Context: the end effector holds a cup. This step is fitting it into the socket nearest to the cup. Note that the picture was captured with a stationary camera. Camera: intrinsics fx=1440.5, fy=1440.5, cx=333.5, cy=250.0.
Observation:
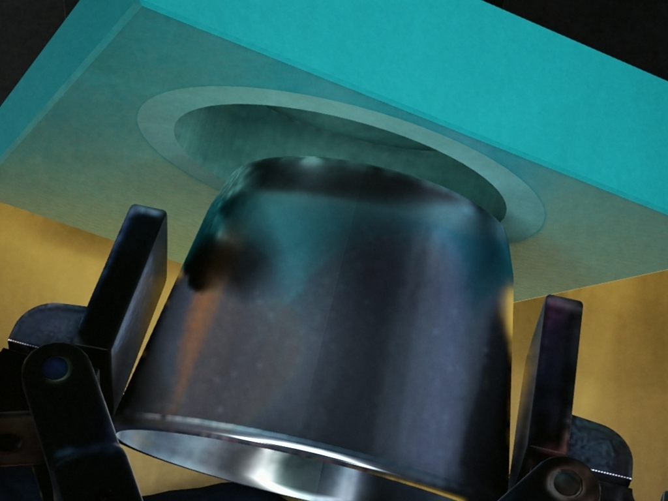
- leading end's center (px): [369, 207]
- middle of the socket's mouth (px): [338, 175]
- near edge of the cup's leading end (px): [382, 163]
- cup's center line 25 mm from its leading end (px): [341, 326]
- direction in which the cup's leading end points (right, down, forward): [0.22, -0.94, 0.26]
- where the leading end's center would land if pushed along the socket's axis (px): [372, 193]

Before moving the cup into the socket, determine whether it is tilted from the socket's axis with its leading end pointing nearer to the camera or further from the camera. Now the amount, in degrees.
1° further

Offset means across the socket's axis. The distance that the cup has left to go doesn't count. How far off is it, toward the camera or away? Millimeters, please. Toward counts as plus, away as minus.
-6 mm

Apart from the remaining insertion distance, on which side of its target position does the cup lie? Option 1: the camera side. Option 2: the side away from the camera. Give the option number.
2

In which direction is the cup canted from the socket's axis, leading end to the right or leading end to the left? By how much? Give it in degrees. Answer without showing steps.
1° left

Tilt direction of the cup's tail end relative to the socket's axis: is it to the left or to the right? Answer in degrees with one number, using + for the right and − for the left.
1
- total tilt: 2°
